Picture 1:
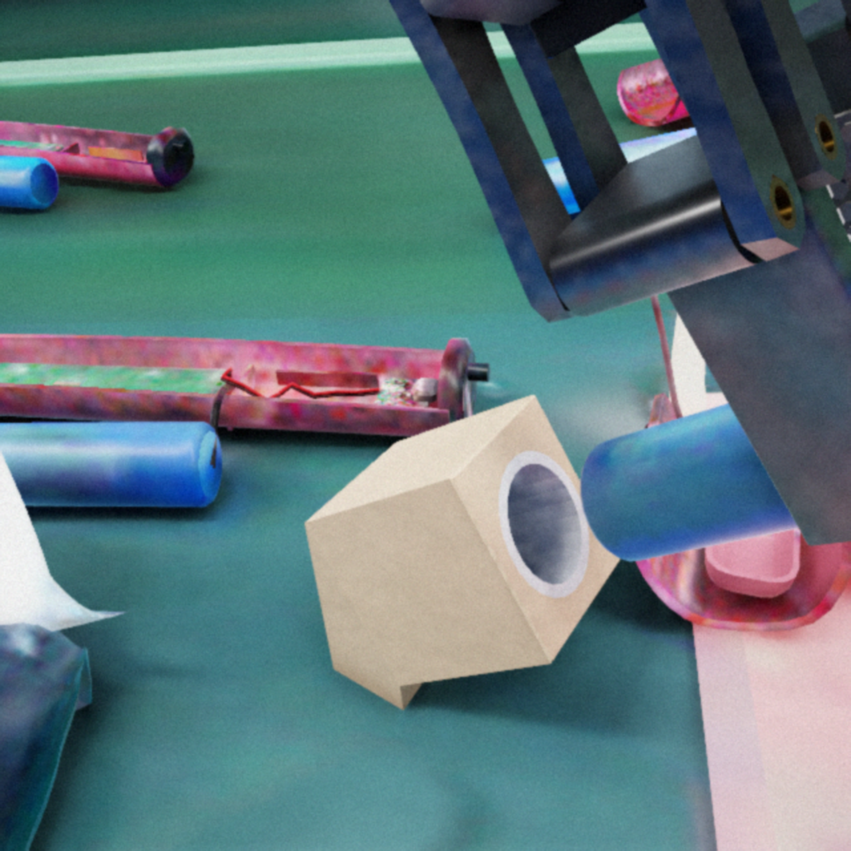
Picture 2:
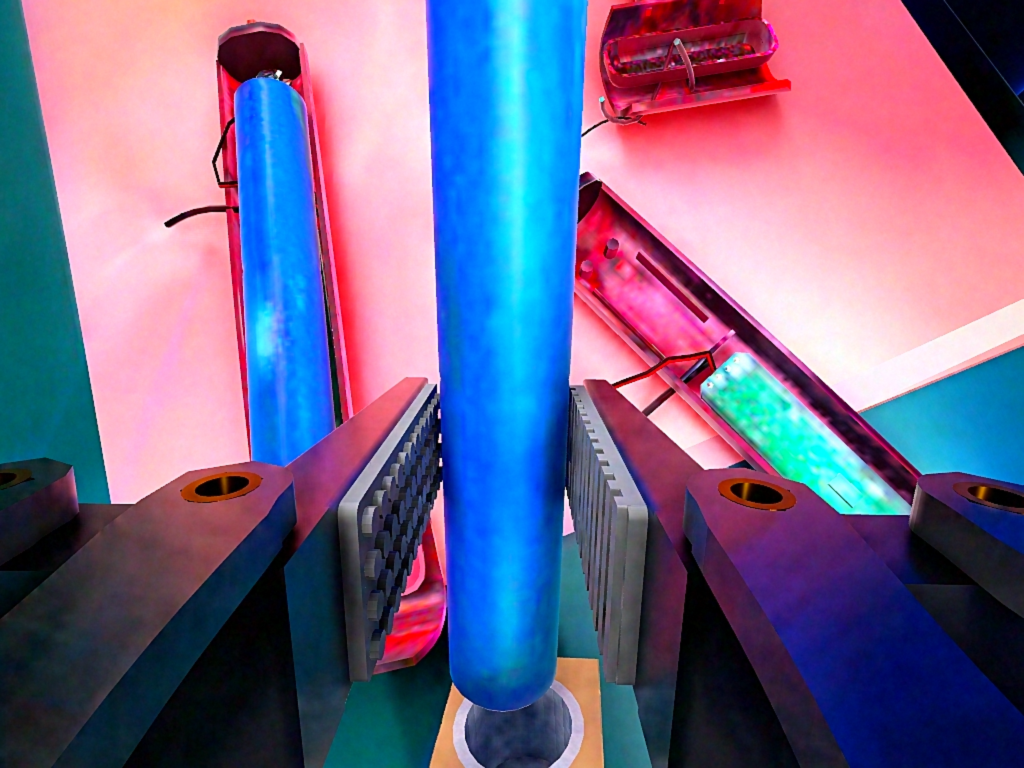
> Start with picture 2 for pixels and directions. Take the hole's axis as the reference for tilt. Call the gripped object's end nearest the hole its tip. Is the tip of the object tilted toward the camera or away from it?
away
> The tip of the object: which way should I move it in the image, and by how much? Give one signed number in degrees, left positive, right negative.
-4°
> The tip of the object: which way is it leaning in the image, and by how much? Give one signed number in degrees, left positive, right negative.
4°
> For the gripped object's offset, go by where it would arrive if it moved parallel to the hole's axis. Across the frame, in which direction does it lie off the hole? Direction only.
left
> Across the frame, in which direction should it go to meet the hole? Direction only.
right
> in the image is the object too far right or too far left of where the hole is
too far left
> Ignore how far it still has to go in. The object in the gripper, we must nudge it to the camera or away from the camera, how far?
To the camera, 0.8 mm.
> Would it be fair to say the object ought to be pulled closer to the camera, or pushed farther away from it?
pulled
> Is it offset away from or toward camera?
Away
